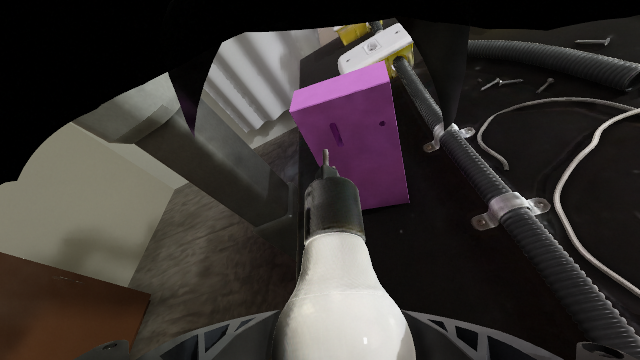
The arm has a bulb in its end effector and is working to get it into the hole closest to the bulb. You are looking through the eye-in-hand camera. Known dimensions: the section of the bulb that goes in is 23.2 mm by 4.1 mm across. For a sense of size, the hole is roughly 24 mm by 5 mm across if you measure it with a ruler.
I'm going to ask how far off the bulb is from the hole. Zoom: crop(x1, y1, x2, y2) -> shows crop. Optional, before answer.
crop(220, 90, 450, 320)
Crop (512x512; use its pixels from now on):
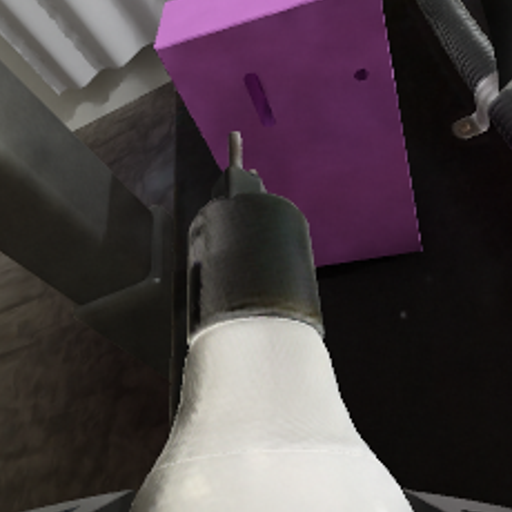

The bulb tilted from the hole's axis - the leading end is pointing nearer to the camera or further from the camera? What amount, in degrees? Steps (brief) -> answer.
If it were straight, the bulb would be seen about 45° from end-on
It's seen about 47° from end-on
Its back end leans 47 - 45 = 2° further from the camera, so its leading end points nearer to the camera
Answer: 2 degrees nearer

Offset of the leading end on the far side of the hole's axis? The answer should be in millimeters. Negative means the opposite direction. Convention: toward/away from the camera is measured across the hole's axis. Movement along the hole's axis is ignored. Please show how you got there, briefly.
Leading end at (243, 154), hole at (260, 101)
Gap along the axis ≈ 19.8 mm
Pushed straight in, it lands at (245, 113)
Its miss has a component of 12.3 px further from the camera
Scale that way ≈ 2.3 px/mm
Offset = 12.3 / 2.3 = 5.3 mm
Answer: 5.3

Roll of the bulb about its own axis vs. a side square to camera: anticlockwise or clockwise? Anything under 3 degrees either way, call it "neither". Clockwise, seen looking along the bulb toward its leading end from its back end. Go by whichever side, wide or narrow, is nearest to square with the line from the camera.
Anticlockwise

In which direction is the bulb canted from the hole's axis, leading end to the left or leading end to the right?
Left

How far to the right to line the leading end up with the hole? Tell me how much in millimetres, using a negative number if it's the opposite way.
4.9

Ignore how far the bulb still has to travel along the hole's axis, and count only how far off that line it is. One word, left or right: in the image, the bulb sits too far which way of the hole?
left

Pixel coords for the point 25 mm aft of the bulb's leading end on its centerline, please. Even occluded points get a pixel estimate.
(248, 217)

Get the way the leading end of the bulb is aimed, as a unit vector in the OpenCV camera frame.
[-0.03, -0.79, 0.61]

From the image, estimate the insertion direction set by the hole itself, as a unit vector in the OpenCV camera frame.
[0.06, -0.77, 0.64]

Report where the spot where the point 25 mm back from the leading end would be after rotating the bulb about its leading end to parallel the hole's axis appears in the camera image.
(240, 215)
